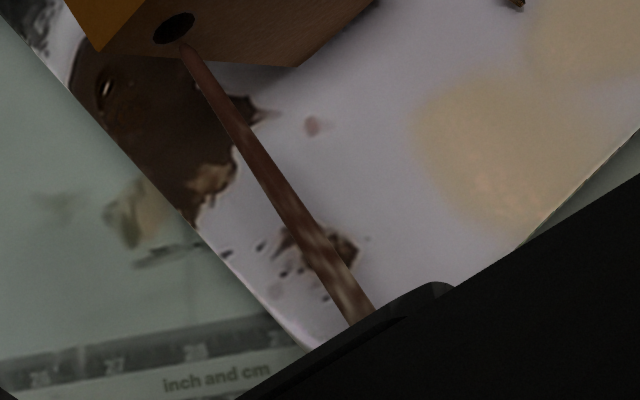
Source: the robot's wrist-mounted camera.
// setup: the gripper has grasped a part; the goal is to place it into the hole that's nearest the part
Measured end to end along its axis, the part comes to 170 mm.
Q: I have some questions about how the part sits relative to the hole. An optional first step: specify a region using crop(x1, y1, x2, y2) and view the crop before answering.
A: crop(130, 0, 330, 200)
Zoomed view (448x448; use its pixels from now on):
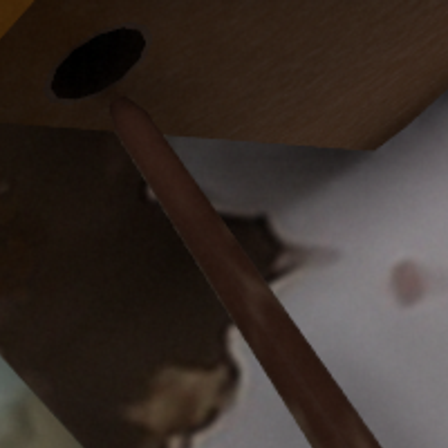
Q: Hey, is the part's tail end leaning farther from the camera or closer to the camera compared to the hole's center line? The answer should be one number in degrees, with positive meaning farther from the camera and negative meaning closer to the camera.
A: +4
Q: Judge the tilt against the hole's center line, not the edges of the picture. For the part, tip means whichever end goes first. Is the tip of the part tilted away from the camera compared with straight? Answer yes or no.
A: no
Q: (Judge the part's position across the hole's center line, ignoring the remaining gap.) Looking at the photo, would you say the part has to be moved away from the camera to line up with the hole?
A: No
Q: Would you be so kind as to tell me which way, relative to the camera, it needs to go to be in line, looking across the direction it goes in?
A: Toward the camera
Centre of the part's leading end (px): (117, 102)
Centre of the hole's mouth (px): (98, 64)
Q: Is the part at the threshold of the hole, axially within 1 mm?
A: Yes
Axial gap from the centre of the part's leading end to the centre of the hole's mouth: 1 mm
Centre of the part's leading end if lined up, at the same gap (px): (103, 72)
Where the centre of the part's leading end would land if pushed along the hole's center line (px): (112, 94)
